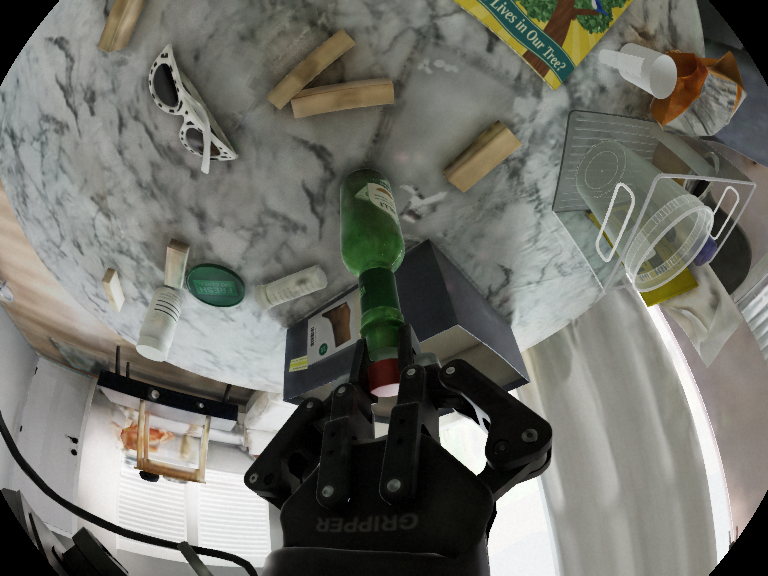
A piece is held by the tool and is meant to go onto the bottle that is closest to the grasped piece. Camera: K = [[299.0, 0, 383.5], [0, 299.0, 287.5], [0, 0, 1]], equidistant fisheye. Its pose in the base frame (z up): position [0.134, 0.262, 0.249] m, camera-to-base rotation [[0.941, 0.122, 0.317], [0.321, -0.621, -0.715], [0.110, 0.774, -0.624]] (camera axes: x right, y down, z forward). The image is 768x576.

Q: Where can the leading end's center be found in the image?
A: [388, 366]
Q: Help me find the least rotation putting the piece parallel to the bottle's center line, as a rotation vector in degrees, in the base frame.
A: [-1, -2, 0]
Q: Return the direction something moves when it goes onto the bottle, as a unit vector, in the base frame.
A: [0.00, 0.00, -1.00]
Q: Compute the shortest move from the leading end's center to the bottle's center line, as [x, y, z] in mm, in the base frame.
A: [-0.6, 0.5, 0.0]
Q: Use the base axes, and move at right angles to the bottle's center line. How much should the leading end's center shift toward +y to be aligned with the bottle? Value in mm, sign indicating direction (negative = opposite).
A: 0.5
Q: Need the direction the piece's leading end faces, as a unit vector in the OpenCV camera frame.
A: [-0.14, -0.79, 0.60]
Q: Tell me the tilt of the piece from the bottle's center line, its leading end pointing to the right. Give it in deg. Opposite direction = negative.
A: -1
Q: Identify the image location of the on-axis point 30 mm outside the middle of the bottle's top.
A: [392, 405]
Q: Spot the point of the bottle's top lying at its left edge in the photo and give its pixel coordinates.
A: [368, 357]
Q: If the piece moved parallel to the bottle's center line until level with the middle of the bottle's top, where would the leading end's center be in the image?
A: [386, 355]
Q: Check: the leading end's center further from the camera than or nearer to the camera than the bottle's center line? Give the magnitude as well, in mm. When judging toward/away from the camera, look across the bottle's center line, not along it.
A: 0.7 mm further
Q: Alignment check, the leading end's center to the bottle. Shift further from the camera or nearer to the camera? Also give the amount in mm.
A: 0.7 mm nearer
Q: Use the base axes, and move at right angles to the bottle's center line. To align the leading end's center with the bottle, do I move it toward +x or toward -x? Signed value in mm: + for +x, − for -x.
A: -0.6
